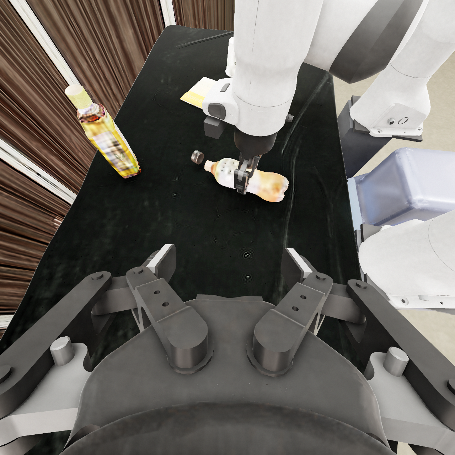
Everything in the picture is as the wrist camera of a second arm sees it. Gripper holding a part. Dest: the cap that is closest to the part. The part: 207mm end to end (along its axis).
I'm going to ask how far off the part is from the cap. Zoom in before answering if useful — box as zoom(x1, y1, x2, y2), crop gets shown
zoom(160, 130, 260, 230)
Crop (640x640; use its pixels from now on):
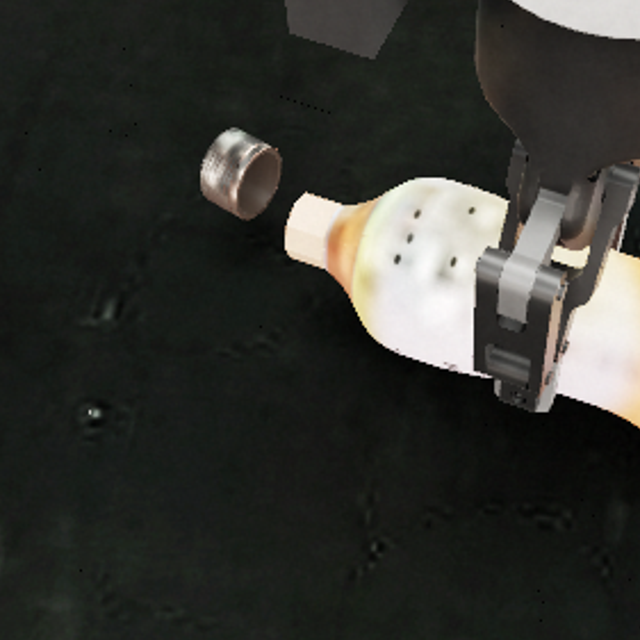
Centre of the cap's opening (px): (258, 184)
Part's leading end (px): (298, 225)
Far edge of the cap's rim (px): (272, 191)
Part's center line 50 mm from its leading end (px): (414, 265)
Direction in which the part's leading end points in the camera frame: [-0.92, -0.36, 0.13]
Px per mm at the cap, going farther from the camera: 1.2
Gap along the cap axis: 30.9 mm
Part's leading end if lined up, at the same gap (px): (319, 218)
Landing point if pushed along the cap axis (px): (235, 190)
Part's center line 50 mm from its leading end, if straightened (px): (402, 283)
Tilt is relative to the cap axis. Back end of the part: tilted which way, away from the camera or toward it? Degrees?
Away from the camera, 6°
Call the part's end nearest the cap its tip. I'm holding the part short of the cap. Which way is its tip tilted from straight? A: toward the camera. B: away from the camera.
A
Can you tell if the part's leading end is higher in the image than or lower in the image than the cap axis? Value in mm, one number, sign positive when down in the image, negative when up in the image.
+6.7
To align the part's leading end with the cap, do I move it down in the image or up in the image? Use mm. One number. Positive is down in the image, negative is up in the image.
-6.7
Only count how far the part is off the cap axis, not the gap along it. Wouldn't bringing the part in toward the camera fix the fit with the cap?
No
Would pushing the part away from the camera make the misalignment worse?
No
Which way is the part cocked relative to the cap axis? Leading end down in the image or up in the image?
Down
